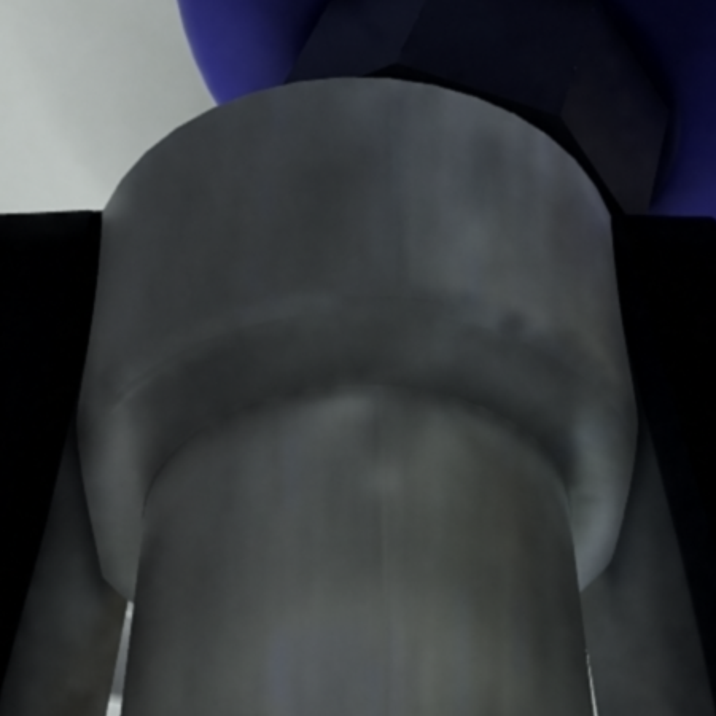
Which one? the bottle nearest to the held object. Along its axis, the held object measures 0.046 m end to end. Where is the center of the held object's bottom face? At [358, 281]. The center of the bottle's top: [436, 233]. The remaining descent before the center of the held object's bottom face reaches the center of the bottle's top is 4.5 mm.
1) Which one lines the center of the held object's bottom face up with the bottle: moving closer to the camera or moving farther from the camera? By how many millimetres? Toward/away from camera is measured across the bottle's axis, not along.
Closer, 1.3 mm
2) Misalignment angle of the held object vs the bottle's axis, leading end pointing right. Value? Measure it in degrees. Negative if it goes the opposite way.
-16
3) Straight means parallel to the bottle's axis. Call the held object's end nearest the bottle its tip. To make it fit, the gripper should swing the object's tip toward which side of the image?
Right
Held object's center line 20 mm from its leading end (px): [359, 599]
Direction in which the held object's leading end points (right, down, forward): [-0.06, -0.62, 0.78]
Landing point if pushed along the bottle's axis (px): [380, 228]
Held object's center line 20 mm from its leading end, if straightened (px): [230, 586]
